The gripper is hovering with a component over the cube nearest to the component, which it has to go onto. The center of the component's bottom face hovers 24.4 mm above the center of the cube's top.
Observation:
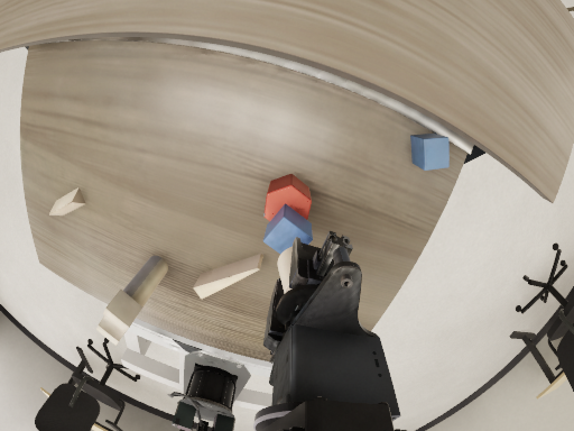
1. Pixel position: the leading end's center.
[297, 261]
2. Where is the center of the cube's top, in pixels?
[288, 240]
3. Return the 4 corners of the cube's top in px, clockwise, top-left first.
[283, 216], [314, 239], [291, 262], [261, 241]
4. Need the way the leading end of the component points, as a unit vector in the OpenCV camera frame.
[-0.19, -0.48, 0.86]
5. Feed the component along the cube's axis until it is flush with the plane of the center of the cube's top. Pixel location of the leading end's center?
[297, 244]
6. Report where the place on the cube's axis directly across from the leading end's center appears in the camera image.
[286, 258]
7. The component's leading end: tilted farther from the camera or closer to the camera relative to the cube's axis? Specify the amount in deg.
Closer, 5°
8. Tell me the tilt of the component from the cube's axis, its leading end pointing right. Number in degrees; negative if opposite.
-13
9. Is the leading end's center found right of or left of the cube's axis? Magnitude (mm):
Right, 7.7 mm
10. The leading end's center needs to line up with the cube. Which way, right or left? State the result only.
Left
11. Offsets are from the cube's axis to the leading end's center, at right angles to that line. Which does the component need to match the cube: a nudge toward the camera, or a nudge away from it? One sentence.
It needs a nudge toward the camera.
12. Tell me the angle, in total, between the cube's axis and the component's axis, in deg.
14°
